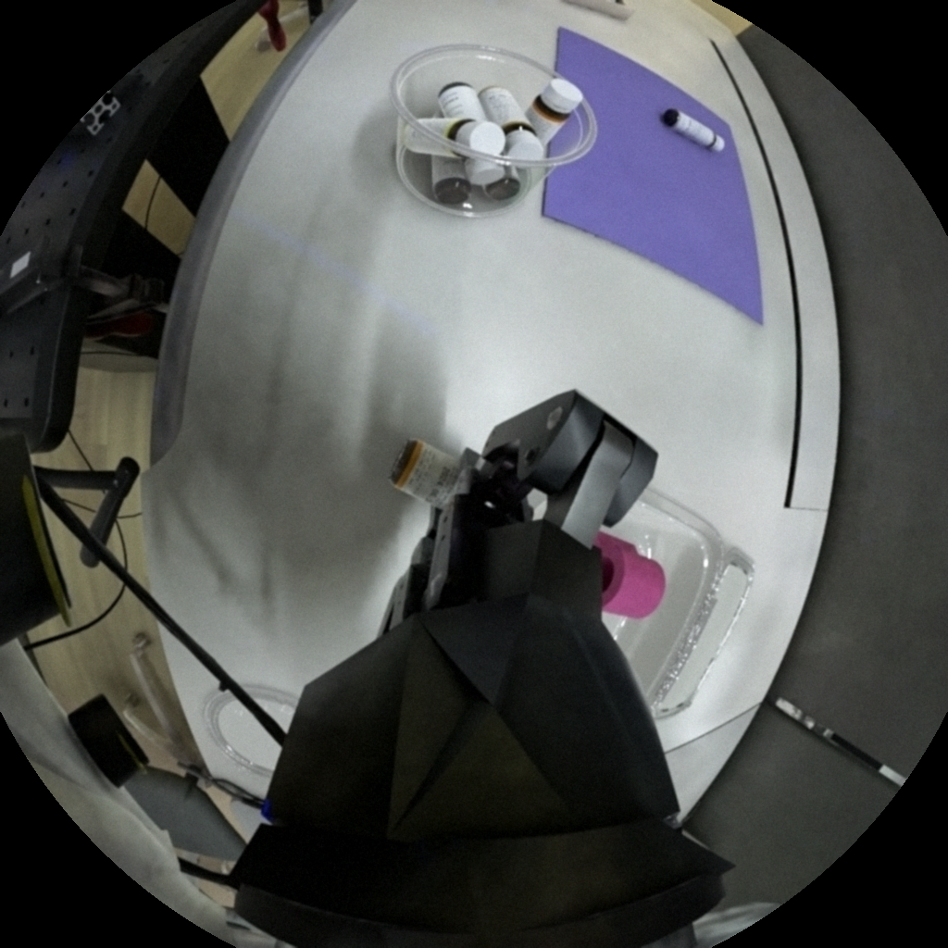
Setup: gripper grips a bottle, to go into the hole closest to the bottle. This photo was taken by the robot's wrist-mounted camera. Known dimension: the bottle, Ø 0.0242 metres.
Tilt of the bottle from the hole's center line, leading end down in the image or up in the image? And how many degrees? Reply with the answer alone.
Down, 4.7°
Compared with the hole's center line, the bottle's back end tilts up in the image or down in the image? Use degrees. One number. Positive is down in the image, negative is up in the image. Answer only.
-4.7
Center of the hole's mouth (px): (599,575)
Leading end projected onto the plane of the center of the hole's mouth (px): (619,557)
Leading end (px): (523,521)
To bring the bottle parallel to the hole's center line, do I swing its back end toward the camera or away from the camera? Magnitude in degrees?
Away, 0.6°
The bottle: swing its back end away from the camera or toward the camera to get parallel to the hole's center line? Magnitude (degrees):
Away, 0.6°
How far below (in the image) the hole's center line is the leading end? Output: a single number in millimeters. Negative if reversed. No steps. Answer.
-14.5
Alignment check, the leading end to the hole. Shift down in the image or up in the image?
Down
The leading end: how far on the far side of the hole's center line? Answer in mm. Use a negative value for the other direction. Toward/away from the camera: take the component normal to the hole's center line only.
-11.4
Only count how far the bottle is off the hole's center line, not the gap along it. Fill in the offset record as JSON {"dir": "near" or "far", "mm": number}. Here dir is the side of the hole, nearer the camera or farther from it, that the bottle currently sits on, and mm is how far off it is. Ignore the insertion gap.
{"dir": "near", "mm": 11.4}
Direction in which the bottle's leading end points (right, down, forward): [0.85, 0.44, 0.27]
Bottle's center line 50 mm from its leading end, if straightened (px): (432,486)
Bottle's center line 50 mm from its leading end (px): (436,478)
